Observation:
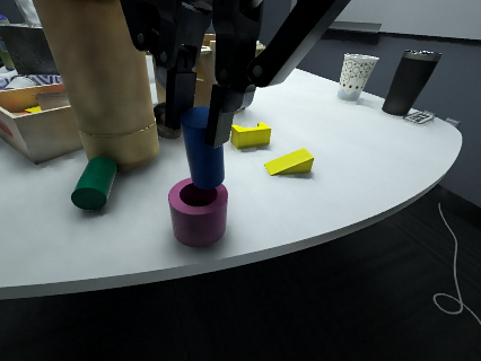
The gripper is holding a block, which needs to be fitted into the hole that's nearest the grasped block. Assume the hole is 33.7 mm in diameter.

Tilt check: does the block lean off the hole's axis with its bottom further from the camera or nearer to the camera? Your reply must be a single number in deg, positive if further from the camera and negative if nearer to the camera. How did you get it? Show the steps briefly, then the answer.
If it were straight, the block would be seen about 54° from end-on
It's seen about 43° from end-on
Its rear end leans 54 - 43 = 11° nearer to the camera, so its bottom points further from the camera
Answer: +11

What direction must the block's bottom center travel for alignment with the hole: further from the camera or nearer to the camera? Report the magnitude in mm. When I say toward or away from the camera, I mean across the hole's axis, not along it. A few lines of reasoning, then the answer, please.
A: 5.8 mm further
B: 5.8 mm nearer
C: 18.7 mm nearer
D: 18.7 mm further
Bottom at (208,177), hole at (198,193)
Gap along the axis ≈ 13.7 mm
Pushed straight in, it lands at (208,189)
Its miss has a component of 4.1 px further from the camera
Scale that way ≈ 0.71 px/mm
Offset = 4.1 / 0.71 = 5.8 mm
Answer: B

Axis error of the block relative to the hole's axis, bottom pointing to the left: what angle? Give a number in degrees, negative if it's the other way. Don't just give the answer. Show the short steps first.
Bottom at (208,177)
50 mm back along its center line: (203,130)
If it were straight, that would be at (207,123)
The difference has a component of 5.2 px to the left
At about 1.37 px/mm, that's 5.2 / 1.37 = 3.8 mm
Its rear end leans asin(3.8 / 50) = 4° that way, so its bottom points to the right
Answer: -4

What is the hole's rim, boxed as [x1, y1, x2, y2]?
[179, 182, 217, 206]

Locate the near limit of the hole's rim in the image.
(198,206)

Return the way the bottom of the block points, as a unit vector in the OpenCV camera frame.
[-0.02, 0.70, 0.71]
